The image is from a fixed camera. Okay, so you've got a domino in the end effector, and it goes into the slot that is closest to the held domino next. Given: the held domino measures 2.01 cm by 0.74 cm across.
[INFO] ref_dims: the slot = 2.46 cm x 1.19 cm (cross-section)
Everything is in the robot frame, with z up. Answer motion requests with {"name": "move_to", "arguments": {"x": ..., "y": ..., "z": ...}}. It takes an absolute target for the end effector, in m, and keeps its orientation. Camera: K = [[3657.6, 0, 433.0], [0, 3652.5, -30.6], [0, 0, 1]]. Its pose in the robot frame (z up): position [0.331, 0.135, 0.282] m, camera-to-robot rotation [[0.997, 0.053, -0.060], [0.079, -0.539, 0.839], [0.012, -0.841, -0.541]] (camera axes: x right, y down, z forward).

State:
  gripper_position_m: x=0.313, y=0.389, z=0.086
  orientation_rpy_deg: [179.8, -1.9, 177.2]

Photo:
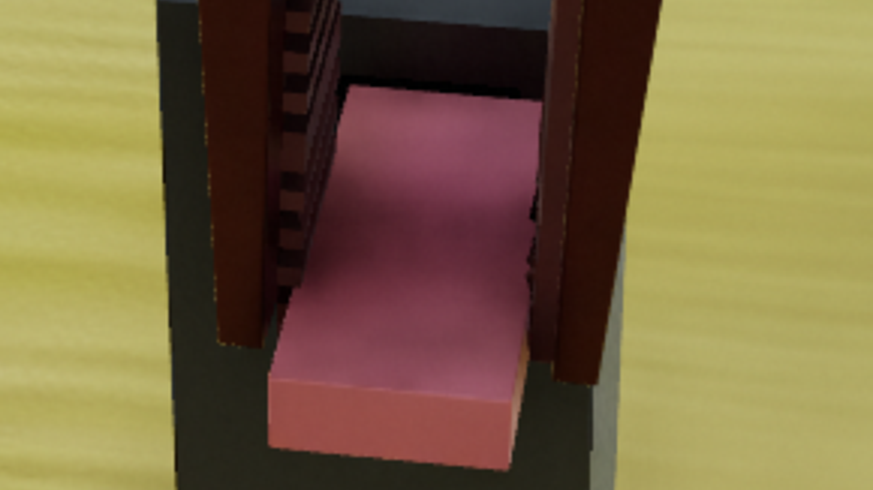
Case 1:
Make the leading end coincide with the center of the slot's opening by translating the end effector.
{"name": "move_to", "arguments": {"x": 0.307, "y": 0.390, "z": 0.084}}
